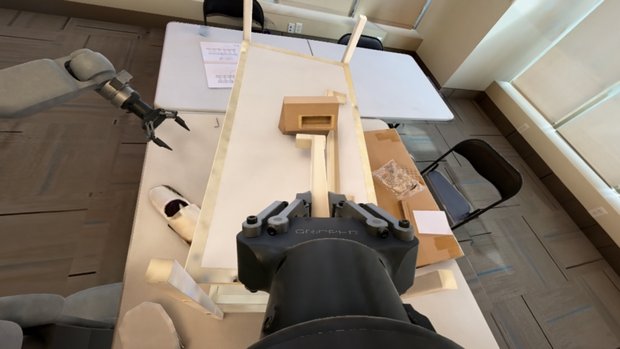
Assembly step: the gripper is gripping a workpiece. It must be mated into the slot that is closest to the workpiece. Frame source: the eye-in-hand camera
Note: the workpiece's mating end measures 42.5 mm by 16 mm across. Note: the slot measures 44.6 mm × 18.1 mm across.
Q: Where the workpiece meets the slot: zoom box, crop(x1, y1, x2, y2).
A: crop(250, 90, 380, 220)
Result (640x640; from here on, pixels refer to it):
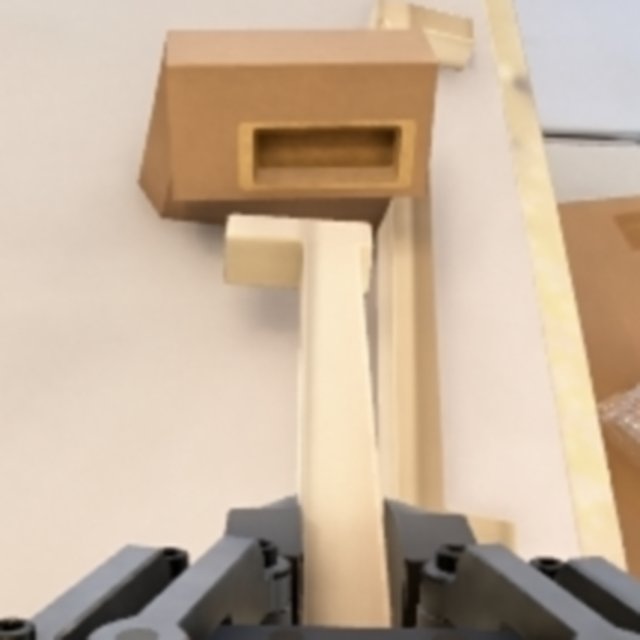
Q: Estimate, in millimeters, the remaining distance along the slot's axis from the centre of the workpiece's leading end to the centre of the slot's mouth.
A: 14.7 mm
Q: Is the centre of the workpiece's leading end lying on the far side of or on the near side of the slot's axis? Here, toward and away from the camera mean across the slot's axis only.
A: Far side
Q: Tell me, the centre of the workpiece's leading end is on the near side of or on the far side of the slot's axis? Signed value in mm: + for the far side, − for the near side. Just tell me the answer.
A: 18.9
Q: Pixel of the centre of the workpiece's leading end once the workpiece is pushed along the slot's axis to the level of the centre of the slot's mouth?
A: (294, 219)
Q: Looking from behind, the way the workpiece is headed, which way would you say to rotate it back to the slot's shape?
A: Counterclockwise.
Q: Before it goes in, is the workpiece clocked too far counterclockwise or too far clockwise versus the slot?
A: clockwise
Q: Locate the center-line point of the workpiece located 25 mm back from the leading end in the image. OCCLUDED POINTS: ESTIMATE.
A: (297, 278)
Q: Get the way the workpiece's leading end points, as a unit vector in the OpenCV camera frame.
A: [0.01, -0.54, 0.84]
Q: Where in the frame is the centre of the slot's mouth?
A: (326, 155)
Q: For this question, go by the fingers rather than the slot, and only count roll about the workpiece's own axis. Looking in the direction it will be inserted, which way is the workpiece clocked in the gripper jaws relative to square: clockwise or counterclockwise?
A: Clockwise
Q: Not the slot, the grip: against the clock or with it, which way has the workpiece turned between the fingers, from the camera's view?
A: with
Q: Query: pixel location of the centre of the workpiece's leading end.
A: (298, 242)
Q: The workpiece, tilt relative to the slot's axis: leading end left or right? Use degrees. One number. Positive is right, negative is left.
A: 4
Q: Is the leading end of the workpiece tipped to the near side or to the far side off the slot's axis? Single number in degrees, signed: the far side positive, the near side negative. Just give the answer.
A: 5
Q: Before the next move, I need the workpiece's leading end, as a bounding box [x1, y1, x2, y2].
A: [227, 212, 370, 270]
